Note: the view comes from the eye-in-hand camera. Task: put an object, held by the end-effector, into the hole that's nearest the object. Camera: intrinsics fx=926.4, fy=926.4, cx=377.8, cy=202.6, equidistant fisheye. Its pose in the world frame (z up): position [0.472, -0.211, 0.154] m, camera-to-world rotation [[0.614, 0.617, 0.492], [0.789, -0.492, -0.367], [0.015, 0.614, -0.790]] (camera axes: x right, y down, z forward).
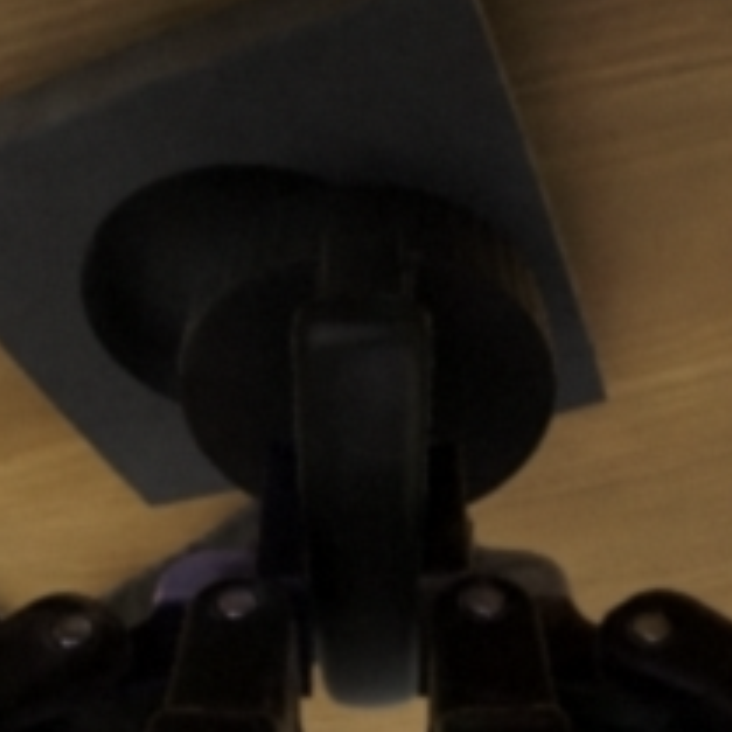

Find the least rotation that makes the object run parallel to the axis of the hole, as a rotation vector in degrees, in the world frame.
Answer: [4, 6, 0]
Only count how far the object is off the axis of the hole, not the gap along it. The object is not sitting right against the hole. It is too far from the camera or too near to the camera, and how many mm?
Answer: Too near to the camera, by 2.9 mm.
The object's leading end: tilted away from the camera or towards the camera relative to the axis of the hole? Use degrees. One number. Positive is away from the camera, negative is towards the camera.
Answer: 7.6
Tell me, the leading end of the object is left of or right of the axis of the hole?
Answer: Right
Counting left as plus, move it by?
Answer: 22.4 mm
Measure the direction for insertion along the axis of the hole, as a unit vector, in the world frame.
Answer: [0.00, 0.00, -1.00]
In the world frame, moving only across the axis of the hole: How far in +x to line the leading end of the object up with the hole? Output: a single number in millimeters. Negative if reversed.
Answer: -13.2
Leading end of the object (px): (366, 334)
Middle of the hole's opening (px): (255, 310)
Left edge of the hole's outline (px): (80, 297)
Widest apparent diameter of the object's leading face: 350 px
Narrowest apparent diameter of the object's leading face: 277 px
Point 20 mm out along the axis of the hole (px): (246, 384)
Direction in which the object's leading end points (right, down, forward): [-0.01, -0.50, 0.86]
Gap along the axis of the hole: 7.7 mm
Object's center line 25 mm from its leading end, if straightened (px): (367, 435)
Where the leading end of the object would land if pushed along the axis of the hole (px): (366, 306)
